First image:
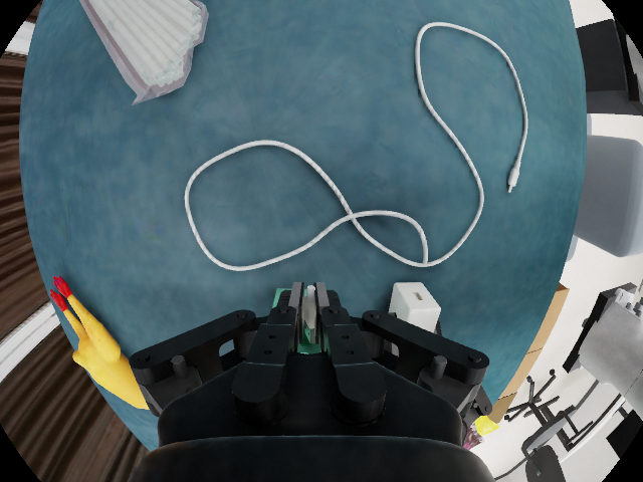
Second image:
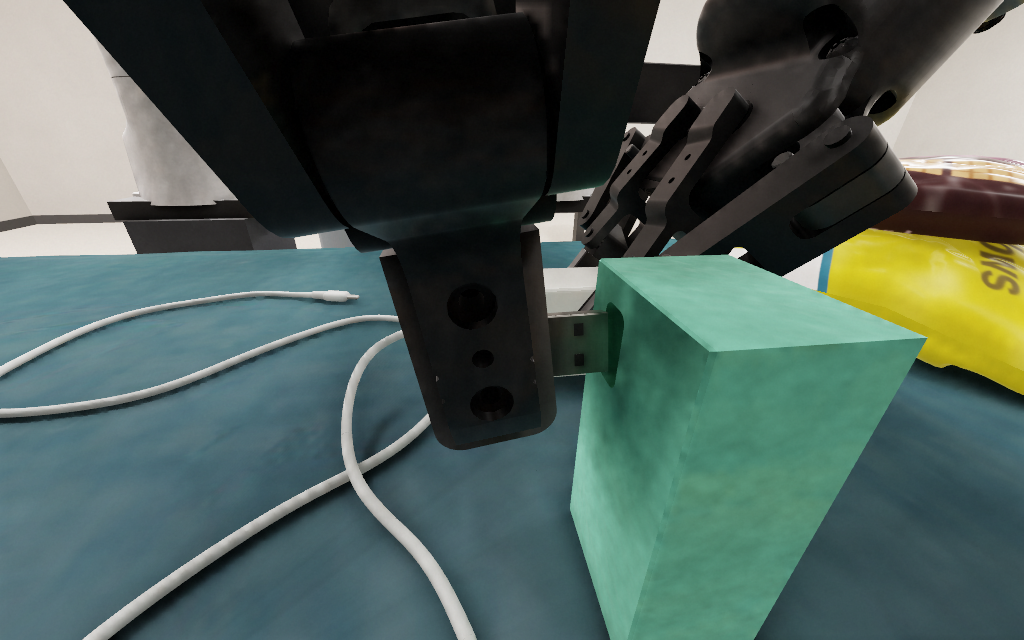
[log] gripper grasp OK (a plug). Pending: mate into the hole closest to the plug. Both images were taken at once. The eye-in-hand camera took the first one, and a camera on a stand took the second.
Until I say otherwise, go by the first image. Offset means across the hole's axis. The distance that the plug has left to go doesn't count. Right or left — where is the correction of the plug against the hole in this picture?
Left

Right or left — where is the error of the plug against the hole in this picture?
Right

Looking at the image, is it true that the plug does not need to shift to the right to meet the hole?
Yes

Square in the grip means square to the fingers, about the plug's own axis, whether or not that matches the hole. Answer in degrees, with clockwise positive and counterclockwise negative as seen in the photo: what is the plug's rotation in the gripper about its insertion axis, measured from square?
-17°

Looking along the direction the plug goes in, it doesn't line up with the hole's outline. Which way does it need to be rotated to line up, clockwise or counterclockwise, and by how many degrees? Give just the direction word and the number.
clockwise 17

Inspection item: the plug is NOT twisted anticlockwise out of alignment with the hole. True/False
False

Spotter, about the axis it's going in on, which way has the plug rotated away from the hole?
Counterclockwise
